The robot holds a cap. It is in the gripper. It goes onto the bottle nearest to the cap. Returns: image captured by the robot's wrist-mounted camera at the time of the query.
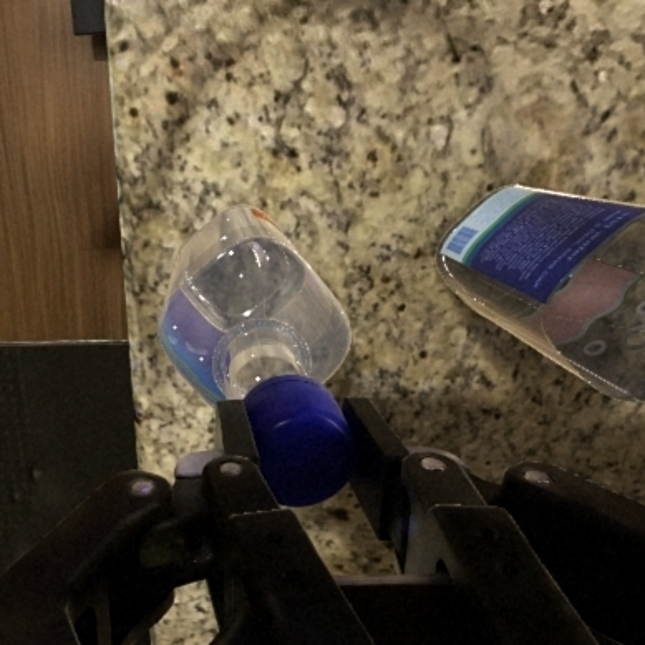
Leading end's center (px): (286, 421)
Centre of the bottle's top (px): (267, 390)
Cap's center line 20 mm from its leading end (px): (300, 459)
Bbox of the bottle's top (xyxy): [225, 351, 310, 429]
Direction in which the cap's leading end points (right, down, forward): [-0.03, -0.34, 0.94]
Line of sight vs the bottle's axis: 25°
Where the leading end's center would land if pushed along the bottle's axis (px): (284, 414)
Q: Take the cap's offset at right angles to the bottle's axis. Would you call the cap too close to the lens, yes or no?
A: No
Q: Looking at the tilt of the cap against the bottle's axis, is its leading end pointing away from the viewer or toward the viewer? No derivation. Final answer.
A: Toward
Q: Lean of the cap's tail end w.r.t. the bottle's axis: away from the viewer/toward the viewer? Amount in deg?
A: Away, 3°
